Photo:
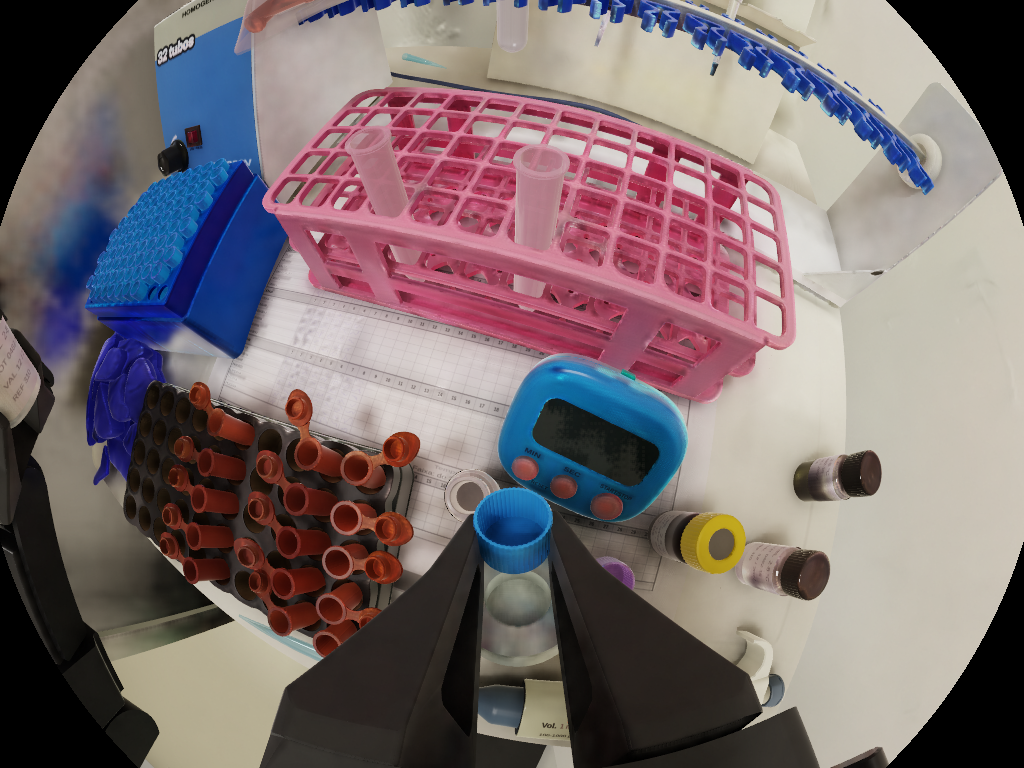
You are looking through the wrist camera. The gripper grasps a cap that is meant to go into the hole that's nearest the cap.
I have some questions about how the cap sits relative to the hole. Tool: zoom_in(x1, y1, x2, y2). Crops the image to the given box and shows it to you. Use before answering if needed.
zoom_in(410, 490, 600, 680)
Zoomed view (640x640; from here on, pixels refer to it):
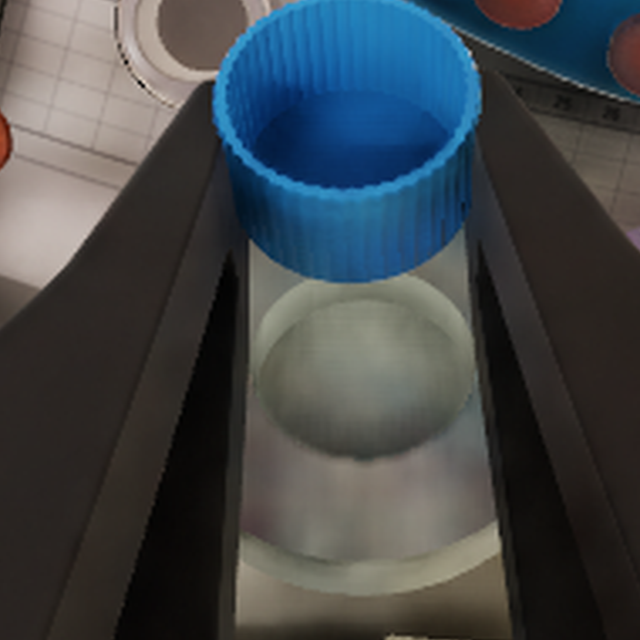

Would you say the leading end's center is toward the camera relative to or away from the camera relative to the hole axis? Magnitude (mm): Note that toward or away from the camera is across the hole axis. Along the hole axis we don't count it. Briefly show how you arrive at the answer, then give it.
Leading end at (353, 184), hole at (362, 359)
Gap along the axis ≈ 33.2 mm
Pushed straight in, it lands at (360, 346)
Its miss has a component of 13.9 px away from the camera
Scale that way ≈ 8.05 px/mm
Offset = 13.9 / 8.05 = 1.7 mm
Answer: 1.7 mm away

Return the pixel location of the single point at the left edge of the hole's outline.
(249, 362)

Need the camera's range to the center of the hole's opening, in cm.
13.9 cm

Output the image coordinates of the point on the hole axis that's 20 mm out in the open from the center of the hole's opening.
(359, 273)

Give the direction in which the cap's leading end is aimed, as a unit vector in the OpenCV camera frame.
[0.04, 0.84, 0.53]
